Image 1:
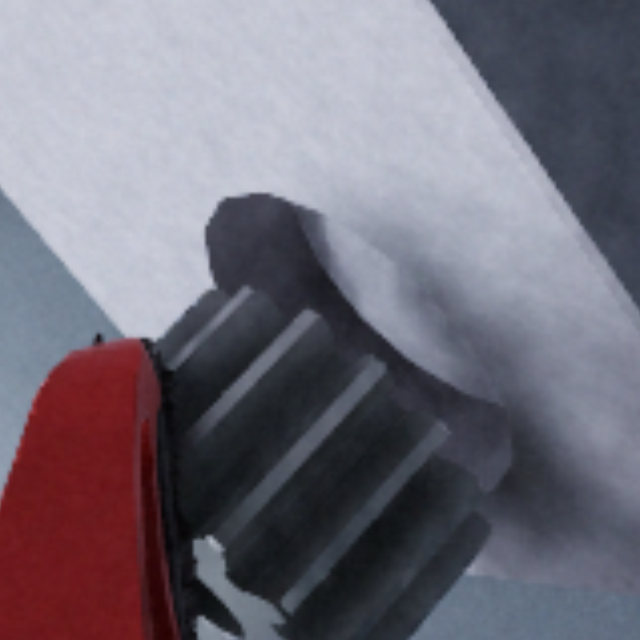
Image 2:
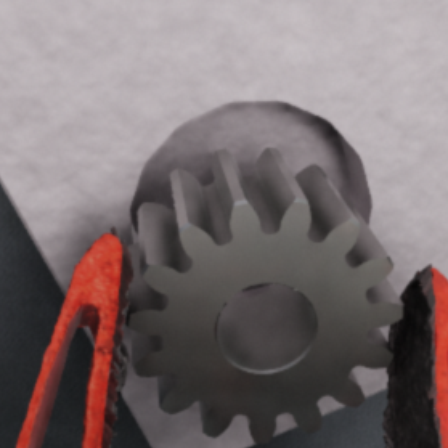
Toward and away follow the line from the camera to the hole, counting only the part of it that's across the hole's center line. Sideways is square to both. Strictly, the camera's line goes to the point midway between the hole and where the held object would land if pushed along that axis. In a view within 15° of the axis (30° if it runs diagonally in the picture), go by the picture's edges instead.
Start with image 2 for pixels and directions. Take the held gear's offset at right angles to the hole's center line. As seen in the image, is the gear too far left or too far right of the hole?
Too far left
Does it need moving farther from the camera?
No.
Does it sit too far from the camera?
Yes.
